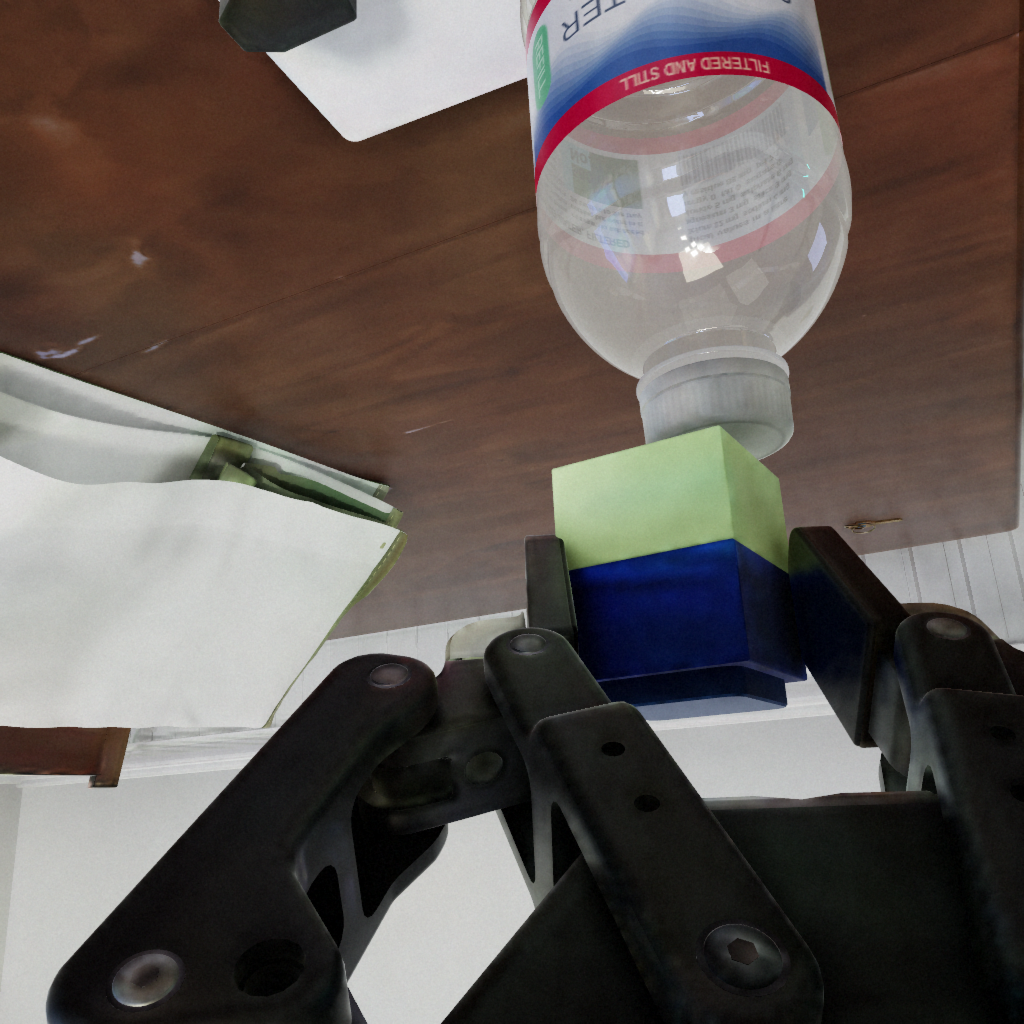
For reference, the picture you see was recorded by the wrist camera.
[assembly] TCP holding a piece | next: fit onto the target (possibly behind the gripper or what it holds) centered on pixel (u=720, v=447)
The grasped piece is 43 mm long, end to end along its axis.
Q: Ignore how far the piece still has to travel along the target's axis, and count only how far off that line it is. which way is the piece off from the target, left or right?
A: left
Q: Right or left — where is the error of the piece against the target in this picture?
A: Left
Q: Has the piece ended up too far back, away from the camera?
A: No
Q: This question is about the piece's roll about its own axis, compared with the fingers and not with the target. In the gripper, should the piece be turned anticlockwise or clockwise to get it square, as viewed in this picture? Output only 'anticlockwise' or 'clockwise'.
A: clockwise
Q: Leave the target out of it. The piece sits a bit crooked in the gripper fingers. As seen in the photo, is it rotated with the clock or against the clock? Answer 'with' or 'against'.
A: against
